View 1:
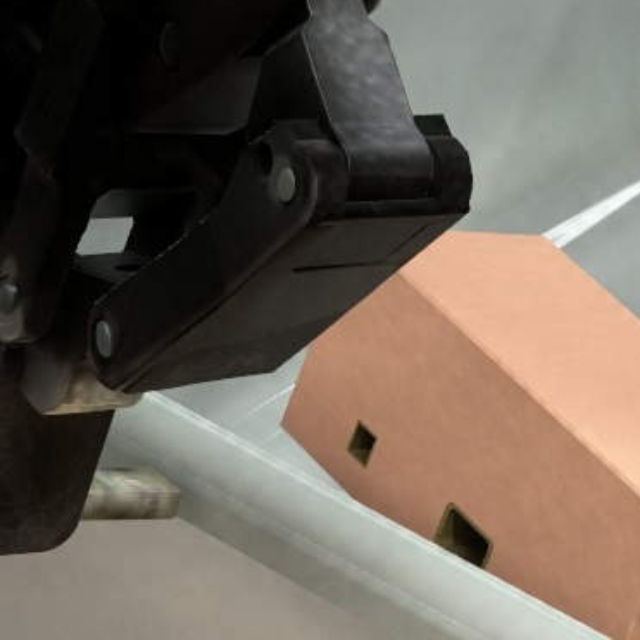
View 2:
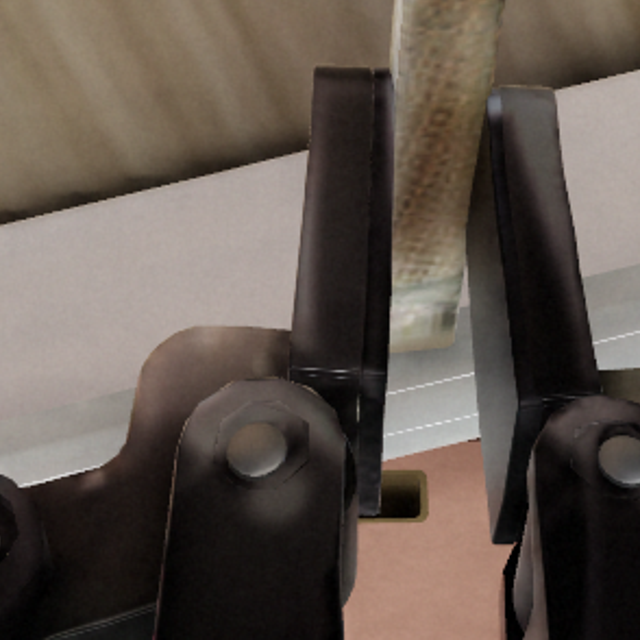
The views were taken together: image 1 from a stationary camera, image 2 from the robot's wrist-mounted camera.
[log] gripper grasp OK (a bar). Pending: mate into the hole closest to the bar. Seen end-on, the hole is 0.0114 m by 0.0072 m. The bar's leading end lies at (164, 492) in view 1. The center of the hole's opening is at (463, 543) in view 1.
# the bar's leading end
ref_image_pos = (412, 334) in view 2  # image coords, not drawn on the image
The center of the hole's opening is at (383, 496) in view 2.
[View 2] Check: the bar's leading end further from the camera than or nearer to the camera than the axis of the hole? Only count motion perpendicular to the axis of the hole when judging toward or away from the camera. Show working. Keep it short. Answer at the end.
View 2: leading end at (412, 334), hole at (383, 496)
View 1: leading end at (164, 492), hole at (463, 543)
Let g be the gap along the axis, d the offset away from view 2's camera, and s the offset to the right in view 2
s ≈ 1.5 mm
In view 2 it looks 18.2 mm out along the axis: 0.43 g + 0.9 d - 0.01 s = 18.2
In view 1 it looks 44.4 mm out along the axis: 0.77 g + 0.4 d + 0.49 s = 44.4
Solving: g = 61.4 mm, d = -9.1 mm
So: nearer

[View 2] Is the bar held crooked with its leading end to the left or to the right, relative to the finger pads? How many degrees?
0 degrees

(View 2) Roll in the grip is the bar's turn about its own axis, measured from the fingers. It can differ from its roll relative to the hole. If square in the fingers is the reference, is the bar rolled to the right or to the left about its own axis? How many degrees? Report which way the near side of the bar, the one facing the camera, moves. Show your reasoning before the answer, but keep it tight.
Across its leading end, its midline runs from (372, 338) to (451, 330)
Square in the fingers, that would run from (372, 333) to (452, 335)
So it's rolled about 9° to the right
So: right, 9 degrees

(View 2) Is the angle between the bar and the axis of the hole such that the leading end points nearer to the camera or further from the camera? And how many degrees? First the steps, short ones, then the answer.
Leading end at (412, 334)
50 mm back along its center line: (445, 29)
If it were straight, that would be at (446, 37)
The difference has a component of 7.2 px further from the camera
At about 8.19 px/mm, that's 7.2 / 8.19 = 0.9 mm
Its tail end leans asin(0.9 / 50) = 1° that way, so its leading end points nearer to the camera
So: nearer, 1 degree

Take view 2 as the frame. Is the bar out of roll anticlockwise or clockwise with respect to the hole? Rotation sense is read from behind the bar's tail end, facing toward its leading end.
anticlockwise

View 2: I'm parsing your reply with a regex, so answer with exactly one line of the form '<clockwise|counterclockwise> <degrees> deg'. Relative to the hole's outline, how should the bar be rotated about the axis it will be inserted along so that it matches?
clockwise 7 deg
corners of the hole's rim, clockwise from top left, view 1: (451, 505), (490, 543), (474, 582), (436, 543)
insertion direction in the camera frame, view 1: [0.76, 0.04, 0.64]
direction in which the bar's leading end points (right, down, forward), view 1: [0.77, 0.02, 0.64]
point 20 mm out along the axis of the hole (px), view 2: (389, 433)
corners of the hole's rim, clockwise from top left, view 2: (345, 474), (419, 473), (421, 518), (345, 519)
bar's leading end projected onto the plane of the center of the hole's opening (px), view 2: (386, 553)
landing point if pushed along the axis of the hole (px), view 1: (481, 493)
